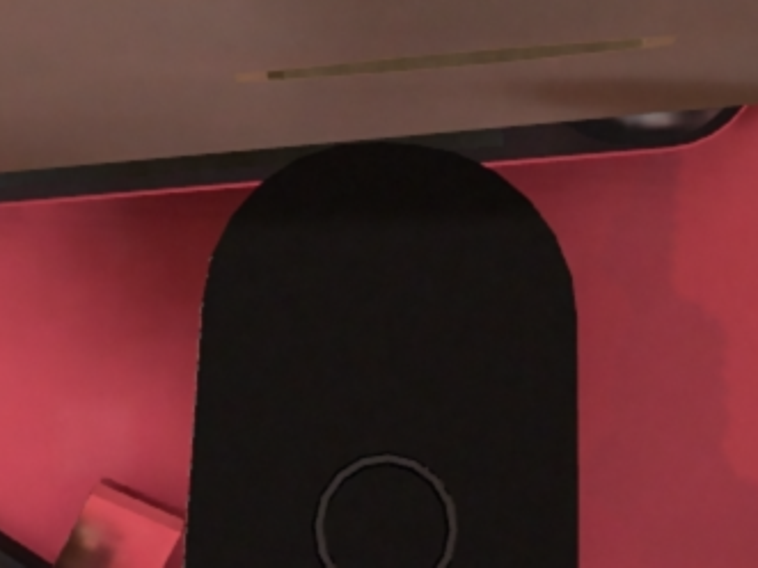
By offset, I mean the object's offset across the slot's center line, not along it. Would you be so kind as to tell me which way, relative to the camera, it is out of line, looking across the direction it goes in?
Toward the camera

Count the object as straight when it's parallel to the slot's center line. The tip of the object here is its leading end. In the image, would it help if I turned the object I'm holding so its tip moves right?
No

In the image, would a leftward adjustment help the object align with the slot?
No

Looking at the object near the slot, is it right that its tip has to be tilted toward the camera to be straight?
Yes
